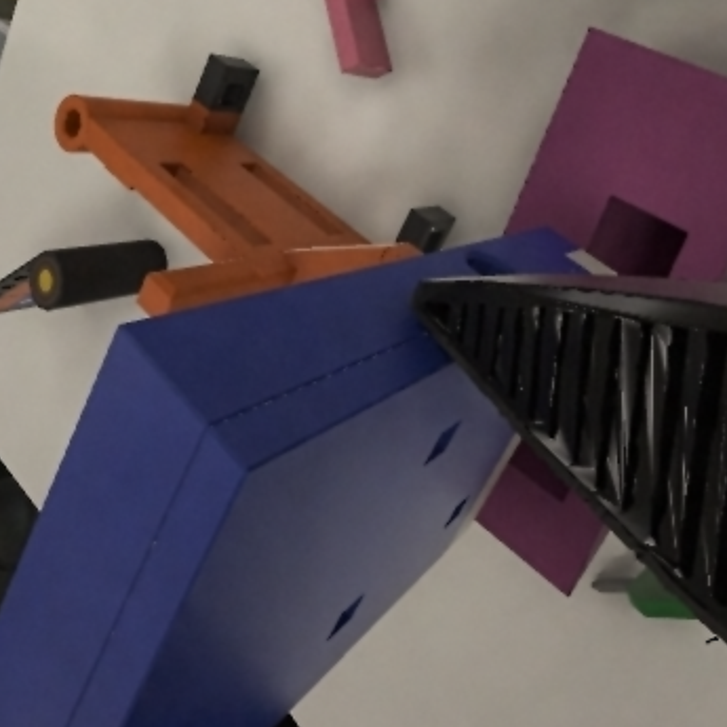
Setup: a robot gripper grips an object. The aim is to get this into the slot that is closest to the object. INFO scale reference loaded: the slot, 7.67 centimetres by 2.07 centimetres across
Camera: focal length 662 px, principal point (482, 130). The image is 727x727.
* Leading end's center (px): (507, 379)
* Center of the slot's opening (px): (586, 350)
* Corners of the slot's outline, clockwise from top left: (610, 194), (688, 232), (562, 503), (496, 453)
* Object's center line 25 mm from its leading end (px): (456, 414)
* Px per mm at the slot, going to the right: 3.8
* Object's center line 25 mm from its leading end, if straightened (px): (455, 413)
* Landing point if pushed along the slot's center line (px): (530, 364)

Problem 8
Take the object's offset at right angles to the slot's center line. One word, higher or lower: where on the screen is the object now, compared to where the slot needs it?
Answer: lower

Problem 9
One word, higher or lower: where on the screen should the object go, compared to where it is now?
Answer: higher

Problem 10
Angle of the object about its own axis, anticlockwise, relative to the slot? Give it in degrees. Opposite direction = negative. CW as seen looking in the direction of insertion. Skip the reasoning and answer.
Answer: -6

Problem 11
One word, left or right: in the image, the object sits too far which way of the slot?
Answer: left

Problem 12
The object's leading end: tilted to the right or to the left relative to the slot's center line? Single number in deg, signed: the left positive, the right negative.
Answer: 1
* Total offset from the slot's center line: 16.5 mm
